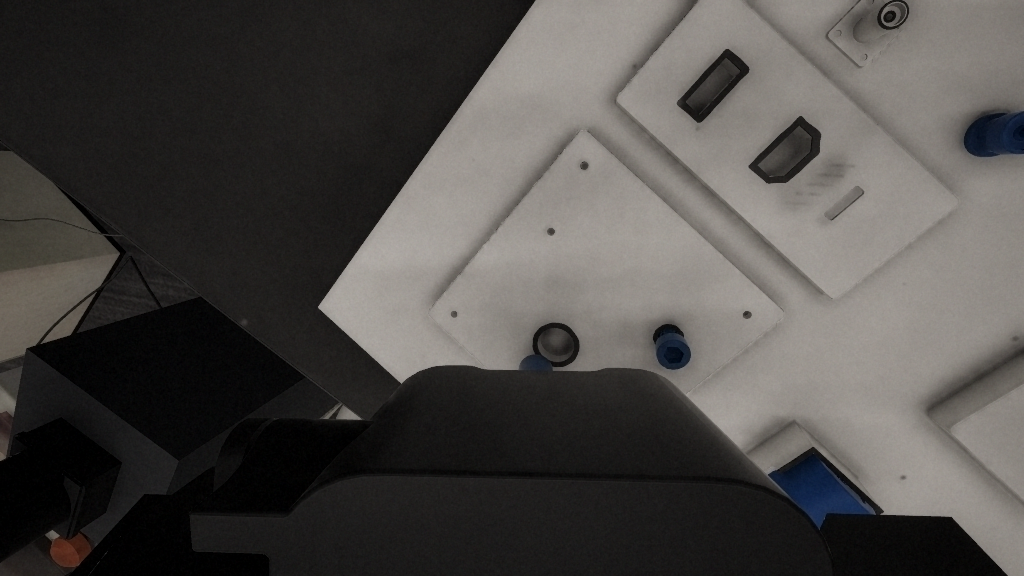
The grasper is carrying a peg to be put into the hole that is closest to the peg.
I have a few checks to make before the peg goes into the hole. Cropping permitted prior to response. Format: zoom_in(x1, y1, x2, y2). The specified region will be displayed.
zoom_in(480, 300, 600, 420)
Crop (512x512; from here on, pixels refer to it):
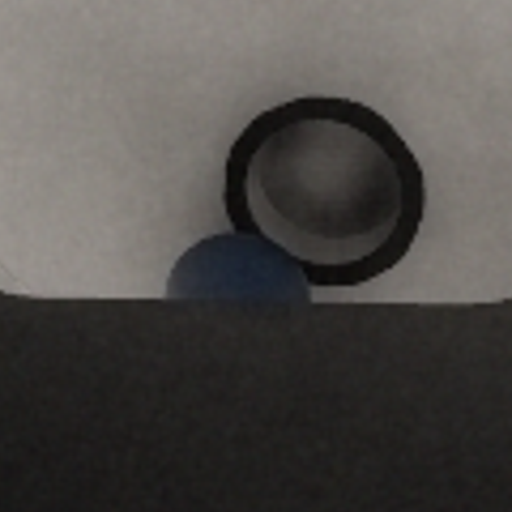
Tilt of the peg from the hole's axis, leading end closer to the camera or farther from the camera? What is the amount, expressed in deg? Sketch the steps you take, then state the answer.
If it were straight, the peg would be seen about 28° from end-on
It's seen about 21° from end-on
Its tail end leans 28 - 21 = 7° closer to the camera, so its leading end points farther from the camera
Answer: Farther, 7°
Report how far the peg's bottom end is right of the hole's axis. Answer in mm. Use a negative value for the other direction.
-4.6
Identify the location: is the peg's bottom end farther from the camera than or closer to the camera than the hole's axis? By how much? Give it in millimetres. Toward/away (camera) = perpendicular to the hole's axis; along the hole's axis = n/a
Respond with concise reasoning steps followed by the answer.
Leading end at [237, 300], hole at [322, 194]
Gap along the axis ≈ 3.5 mm
Pushed straight in, it lands at [242, 286]
Its miss has a component of 114.9 px farther from the camera
Scale that way ≈ 8.32 px/mm
Offset = 114.9 / 8.32 = 13.8 mm
Answer: Farther, 13.8 mm
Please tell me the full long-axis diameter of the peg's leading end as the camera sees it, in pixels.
147 px
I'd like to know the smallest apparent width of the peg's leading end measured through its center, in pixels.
138 px
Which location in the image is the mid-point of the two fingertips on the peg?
[218, 406]
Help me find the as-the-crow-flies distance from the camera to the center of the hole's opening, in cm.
20.0 cm
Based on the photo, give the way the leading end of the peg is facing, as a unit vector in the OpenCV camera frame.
[0.06, -0.18, 0.98]
